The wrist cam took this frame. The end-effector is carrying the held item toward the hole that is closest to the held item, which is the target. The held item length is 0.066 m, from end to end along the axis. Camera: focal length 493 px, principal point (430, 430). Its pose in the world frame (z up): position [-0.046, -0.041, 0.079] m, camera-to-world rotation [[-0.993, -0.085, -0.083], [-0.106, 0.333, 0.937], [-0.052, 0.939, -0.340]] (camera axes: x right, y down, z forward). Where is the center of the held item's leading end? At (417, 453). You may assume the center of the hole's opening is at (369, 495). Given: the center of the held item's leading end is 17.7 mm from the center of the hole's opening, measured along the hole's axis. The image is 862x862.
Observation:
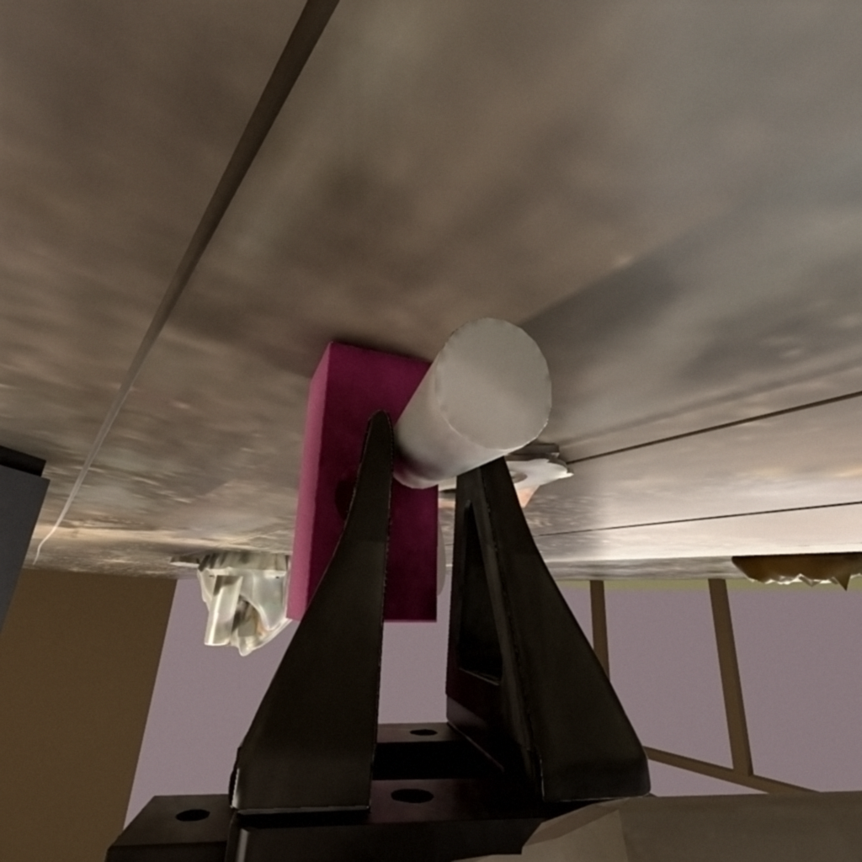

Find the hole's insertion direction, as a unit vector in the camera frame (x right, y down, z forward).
[-0.39, 0.29, 0.87]
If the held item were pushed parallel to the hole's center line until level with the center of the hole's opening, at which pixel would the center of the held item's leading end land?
(396, 468)
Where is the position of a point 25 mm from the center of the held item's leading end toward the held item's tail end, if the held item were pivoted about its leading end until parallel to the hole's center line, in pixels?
(457, 426)
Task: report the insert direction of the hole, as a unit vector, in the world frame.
[0.29, 0.96, 0.00]
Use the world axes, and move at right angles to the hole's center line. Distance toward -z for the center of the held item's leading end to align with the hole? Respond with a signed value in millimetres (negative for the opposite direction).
-9.8
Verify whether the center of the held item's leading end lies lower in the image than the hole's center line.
no
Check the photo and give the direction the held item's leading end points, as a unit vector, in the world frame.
[0.13, 0.98, -0.12]
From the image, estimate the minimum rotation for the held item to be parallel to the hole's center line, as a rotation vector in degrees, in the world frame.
[7, -2, -10]
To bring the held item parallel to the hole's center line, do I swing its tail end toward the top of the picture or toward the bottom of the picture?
up
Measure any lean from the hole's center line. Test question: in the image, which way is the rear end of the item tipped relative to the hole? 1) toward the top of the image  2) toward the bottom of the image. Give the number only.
2
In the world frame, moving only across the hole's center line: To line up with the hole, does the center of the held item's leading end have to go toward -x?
no
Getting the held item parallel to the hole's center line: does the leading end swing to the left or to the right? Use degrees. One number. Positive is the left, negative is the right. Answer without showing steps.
10
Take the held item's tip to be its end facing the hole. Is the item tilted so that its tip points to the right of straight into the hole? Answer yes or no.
yes
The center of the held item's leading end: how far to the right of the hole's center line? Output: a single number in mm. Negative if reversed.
8.2
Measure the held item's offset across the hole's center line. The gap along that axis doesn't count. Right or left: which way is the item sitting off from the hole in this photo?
right
